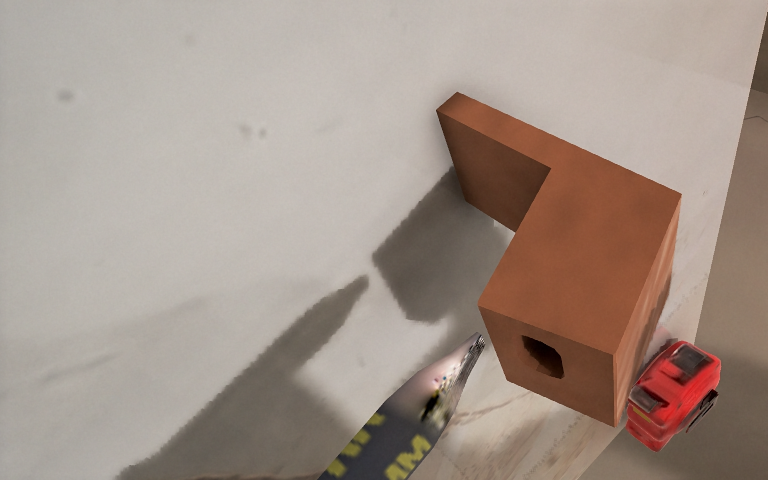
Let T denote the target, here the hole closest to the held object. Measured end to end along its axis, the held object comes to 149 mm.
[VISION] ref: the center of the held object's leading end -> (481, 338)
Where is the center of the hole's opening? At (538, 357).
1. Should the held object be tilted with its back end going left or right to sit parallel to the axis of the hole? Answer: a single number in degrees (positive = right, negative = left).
11

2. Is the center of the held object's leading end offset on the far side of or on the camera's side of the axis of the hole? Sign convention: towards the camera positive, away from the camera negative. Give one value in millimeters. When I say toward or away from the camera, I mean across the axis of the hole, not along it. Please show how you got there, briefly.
Leading end at (481, 338), hole at (538, 357)
Gap along the axis ≈ 4.1 mm
Pushed straight in, it lands at (491, 319)
Its miss has a component of 11.9 px towards the camera
Scale that way ≈ 1.97 px/mm
Offset = 11.9 / 1.97 = 6.0 mm
Answer: 6.0

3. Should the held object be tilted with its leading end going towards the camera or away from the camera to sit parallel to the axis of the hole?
Away
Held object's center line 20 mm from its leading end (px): (405, 429)
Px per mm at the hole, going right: 5.9
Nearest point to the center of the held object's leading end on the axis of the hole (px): (529, 376)
